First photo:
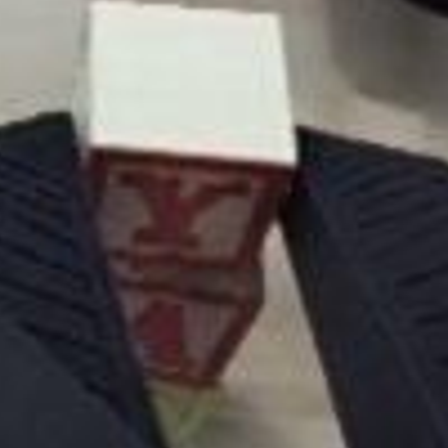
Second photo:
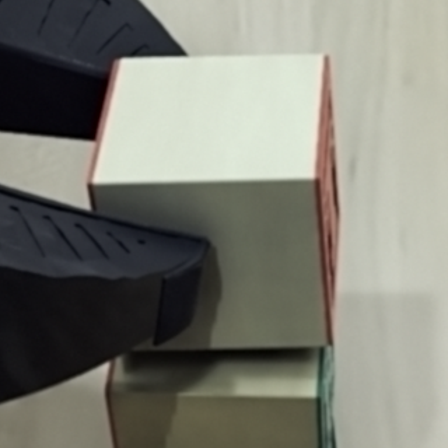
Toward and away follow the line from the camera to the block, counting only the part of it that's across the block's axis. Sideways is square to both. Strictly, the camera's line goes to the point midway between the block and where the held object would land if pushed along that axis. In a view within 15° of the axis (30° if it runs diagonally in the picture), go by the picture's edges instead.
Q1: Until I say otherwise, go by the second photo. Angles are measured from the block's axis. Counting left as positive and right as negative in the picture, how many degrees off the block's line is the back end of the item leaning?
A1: 2°
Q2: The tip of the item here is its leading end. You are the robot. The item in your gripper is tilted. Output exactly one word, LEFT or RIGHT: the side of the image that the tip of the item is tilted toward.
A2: RIGHT
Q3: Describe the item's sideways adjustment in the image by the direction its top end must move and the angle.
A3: Right, 2°
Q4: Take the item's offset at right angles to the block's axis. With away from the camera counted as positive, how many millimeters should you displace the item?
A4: -3.8 mm
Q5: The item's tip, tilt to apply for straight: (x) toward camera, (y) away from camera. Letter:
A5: y
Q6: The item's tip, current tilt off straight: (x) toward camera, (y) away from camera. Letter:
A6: x
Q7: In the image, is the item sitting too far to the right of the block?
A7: Yes
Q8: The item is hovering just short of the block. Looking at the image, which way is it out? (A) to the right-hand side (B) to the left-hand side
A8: A
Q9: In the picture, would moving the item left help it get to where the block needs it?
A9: Yes
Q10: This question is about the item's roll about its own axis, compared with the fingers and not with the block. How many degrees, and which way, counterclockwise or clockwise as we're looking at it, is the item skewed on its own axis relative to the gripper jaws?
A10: 4 degrees clockwise
